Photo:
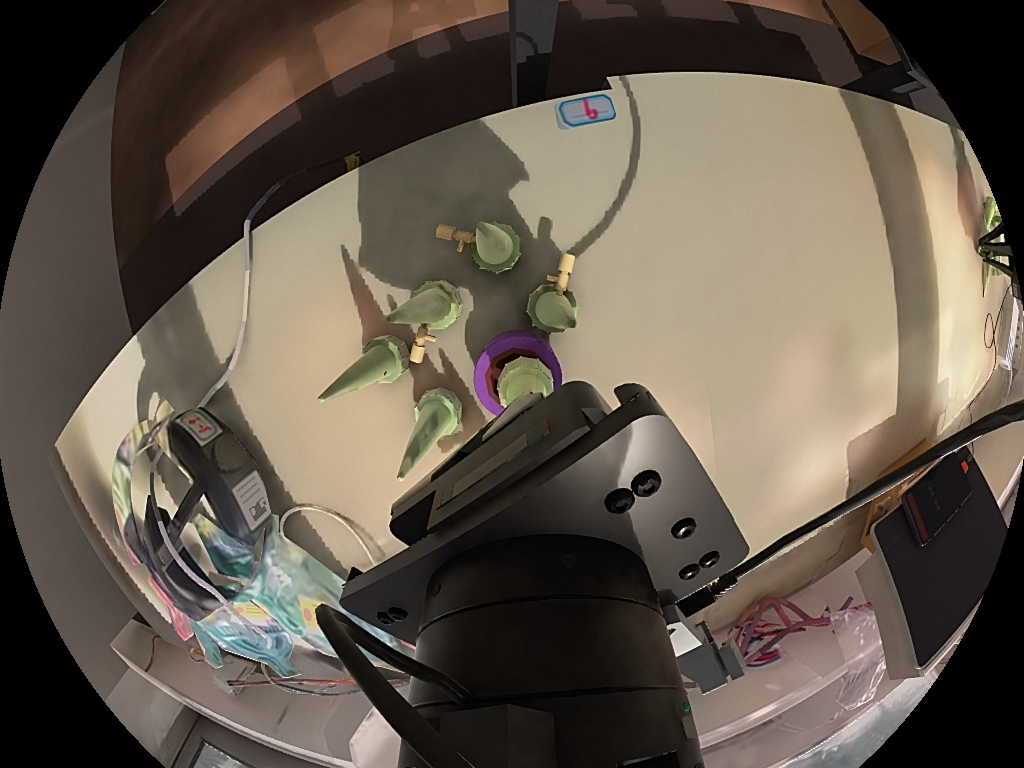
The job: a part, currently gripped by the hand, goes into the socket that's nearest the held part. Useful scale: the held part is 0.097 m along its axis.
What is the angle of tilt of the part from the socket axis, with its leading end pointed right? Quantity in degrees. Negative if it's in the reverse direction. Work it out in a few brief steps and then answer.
Leading end at [525, 381]
10 mm back along its center line: [525, 388]
If it were straight, that would be at [525, 386]
The difference has a component of 0.1 px right
At about 1.79 px/mm, that's 0.1 / 1.79 = 0.1 mm
Its rear end leans asin(0.1 / 10) = 1° that way, so its leading end points left
Answer: -1
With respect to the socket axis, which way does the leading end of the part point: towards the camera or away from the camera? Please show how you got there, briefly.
Leading end at [525, 381]
10 mm back along its center line: [525, 388]
If it were straight, that would be at [525, 386]
The difference has a component of 2.1 px away from the camera
At about 1.71 px/mm, that's 2.1 / 1.71 = 1.2 mm
Its rear end leans asin(1.2 / 10) = 7° that way, so its leading end points towards the camera
Answer: towards
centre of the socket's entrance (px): [517, 380]
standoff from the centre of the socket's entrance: 4.6 mm
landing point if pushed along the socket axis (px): [525, 379]
